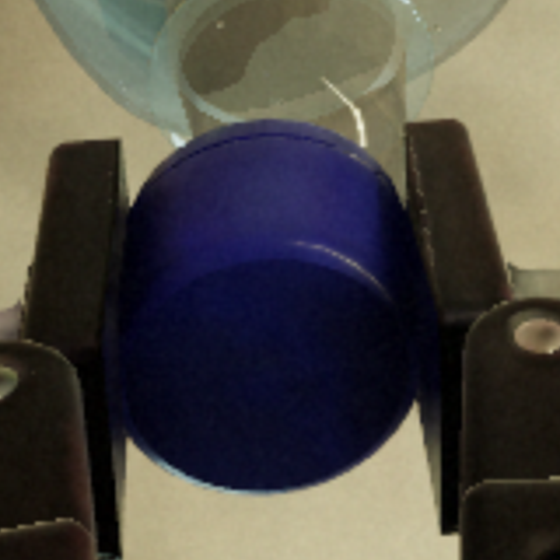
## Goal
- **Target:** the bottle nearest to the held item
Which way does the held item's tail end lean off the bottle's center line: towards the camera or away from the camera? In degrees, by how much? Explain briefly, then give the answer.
If it were straight, the held item would be seen about 45° from end-on
It's seen about 35° from end-on
Its tail end leans 45 - 35 = 10° towards the camera, so its leading end points away from the camera
=> 10° towards

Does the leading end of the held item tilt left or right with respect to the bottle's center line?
Right

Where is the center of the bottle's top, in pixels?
(308, 188)

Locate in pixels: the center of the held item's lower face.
(266, 235)

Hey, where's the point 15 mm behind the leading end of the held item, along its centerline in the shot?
(268, 330)

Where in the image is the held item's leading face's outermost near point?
(252, 113)

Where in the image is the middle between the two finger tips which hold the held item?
(265, 206)

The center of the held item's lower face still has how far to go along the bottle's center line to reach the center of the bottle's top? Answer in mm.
6.1 mm

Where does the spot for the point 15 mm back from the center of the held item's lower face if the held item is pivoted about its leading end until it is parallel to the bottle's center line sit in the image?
(278, 350)

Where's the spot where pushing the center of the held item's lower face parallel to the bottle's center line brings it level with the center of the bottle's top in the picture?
(262, 193)
